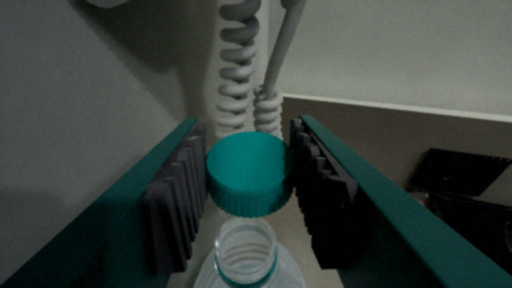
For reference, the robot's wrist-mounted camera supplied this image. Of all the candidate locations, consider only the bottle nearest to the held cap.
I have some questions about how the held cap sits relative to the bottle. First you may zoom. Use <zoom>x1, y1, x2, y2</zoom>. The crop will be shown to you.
<zoom>120, 68, 340, 288</zoom>
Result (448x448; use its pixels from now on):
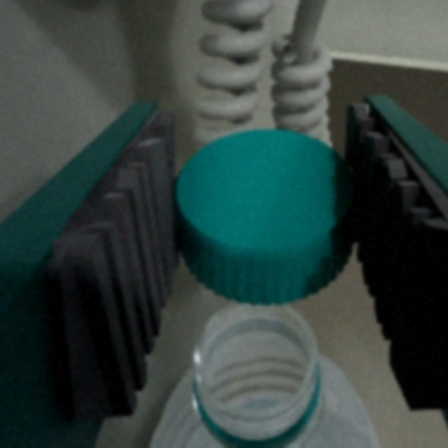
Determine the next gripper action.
Shift the held cap 3.8 mm left and 5.1 mm closer to the camera. Then push it straight on.
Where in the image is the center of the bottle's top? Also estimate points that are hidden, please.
(255, 350)
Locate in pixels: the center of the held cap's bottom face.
(266, 228)
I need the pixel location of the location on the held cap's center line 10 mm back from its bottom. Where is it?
(265, 188)
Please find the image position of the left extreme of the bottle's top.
(191, 355)
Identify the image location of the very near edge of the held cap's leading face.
(273, 306)
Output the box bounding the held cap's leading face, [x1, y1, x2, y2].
[179, 171, 354, 306]
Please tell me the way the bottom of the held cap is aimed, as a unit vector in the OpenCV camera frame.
[0.00, 0.78, 0.62]
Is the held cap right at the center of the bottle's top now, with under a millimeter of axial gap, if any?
No
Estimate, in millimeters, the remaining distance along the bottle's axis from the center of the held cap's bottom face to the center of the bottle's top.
33.3 mm
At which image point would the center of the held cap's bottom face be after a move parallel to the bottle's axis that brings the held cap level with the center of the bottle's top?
(270, 327)
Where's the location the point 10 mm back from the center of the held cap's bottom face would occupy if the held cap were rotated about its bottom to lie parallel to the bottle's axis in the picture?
(265, 187)
